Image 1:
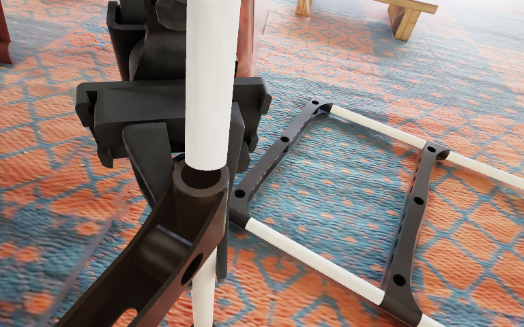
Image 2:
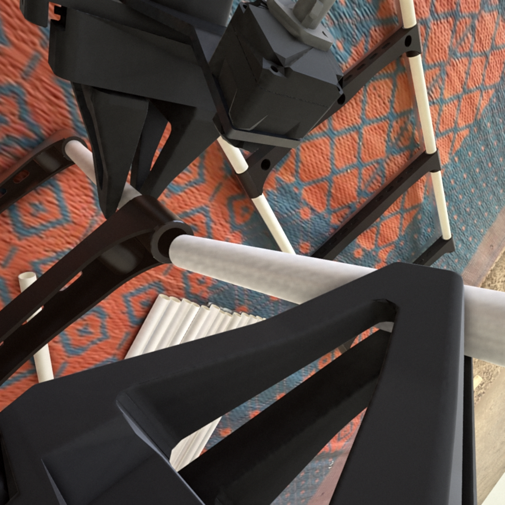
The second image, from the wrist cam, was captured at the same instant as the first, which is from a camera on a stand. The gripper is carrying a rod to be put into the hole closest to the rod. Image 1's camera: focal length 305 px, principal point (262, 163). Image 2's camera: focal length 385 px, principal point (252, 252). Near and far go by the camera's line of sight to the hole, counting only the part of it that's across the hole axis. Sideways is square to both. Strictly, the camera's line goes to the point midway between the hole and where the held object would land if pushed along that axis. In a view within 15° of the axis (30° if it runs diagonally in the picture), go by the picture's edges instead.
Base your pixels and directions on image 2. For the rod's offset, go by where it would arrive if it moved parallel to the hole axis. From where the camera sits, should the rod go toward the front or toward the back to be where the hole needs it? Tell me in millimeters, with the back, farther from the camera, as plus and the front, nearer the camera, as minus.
-1.5 mm

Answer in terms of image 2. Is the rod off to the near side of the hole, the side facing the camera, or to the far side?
far

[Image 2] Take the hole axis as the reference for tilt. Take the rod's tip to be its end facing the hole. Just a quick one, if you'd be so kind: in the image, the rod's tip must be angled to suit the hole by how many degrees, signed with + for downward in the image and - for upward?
-15°

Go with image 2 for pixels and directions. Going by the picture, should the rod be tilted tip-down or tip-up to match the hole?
tip-up
